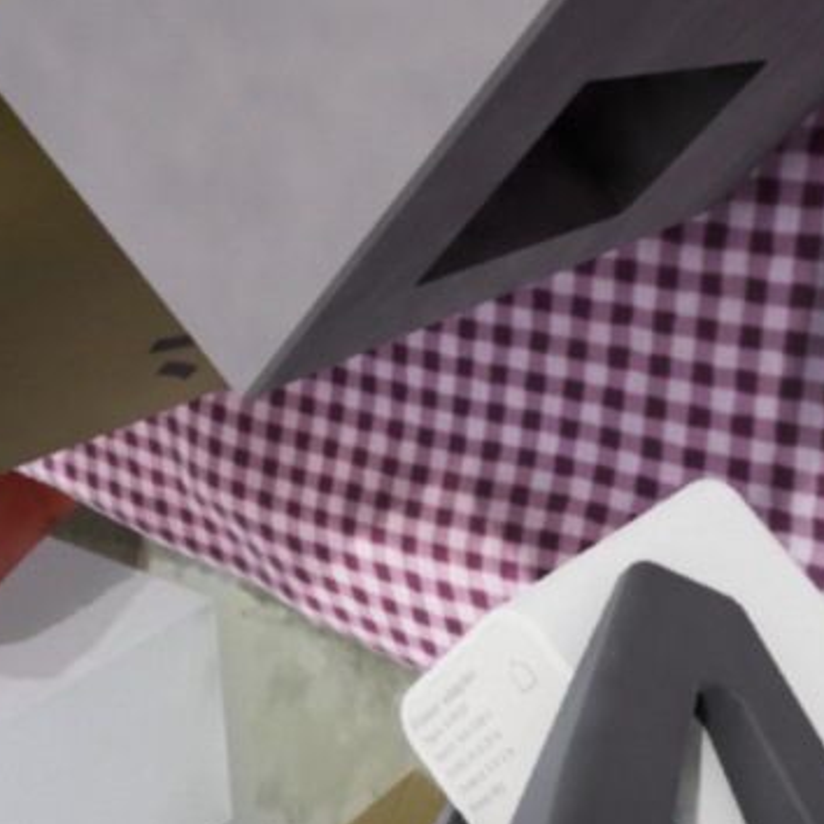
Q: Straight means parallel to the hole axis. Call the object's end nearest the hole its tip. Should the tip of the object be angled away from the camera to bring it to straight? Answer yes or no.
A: no

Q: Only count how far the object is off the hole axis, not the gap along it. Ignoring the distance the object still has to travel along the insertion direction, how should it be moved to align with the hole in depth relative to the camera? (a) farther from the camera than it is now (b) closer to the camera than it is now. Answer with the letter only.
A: b

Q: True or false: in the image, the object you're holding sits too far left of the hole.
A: True
